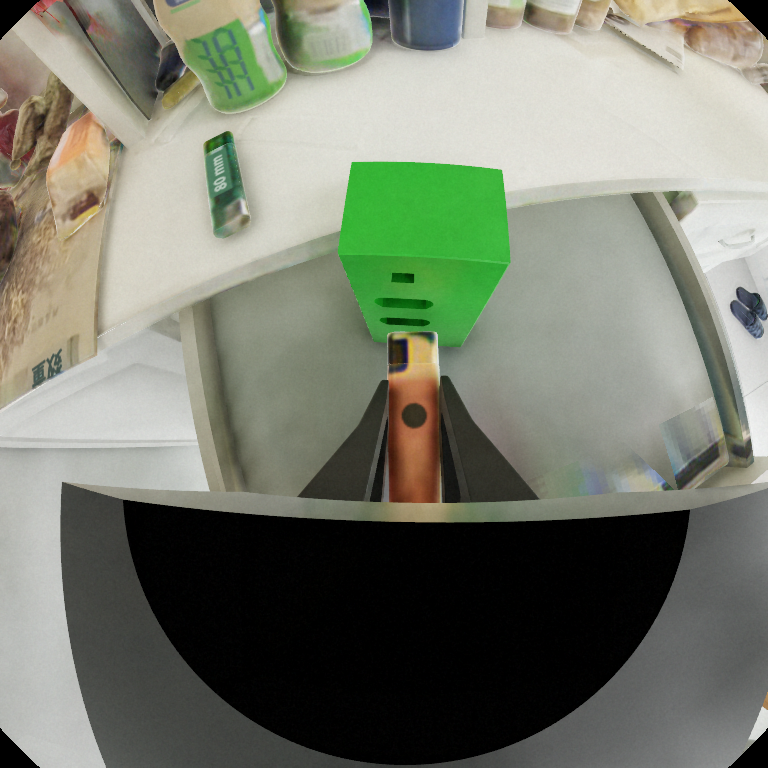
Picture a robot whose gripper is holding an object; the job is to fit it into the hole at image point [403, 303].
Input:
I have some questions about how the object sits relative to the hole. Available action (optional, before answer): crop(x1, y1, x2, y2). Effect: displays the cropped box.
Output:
crop(280, 200, 580, 500)
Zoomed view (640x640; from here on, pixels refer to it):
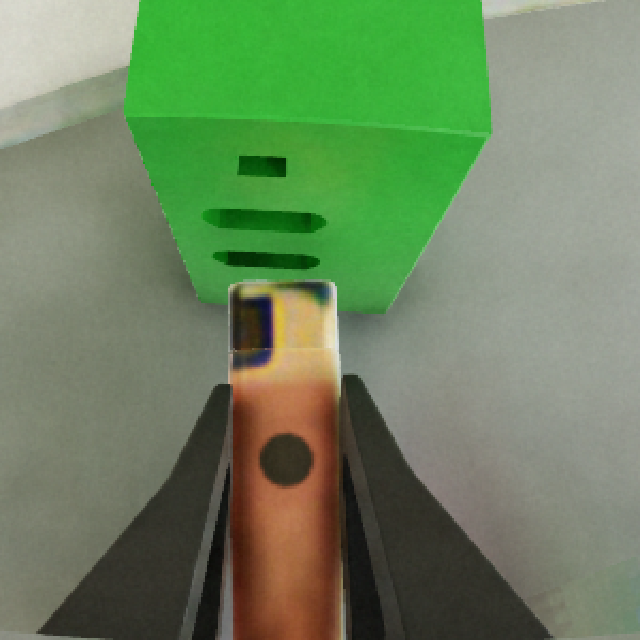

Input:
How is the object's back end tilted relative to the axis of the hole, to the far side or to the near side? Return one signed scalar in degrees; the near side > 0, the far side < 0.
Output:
-1

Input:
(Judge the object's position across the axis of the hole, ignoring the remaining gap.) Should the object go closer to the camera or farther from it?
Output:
Closer

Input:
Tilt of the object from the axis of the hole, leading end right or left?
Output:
Left

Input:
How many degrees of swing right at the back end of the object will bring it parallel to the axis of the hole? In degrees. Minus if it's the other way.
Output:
-5
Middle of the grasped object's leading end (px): [282, 284]
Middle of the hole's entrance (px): [264, 221]
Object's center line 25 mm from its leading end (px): [285, 403]
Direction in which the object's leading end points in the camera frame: [-0.01, -0.99, 0.11]
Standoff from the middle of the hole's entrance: 9 mm
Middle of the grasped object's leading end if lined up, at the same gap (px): [261, 266]
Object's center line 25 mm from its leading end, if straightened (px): [274, 403]
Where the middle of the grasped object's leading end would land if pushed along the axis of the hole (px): [284, 242]
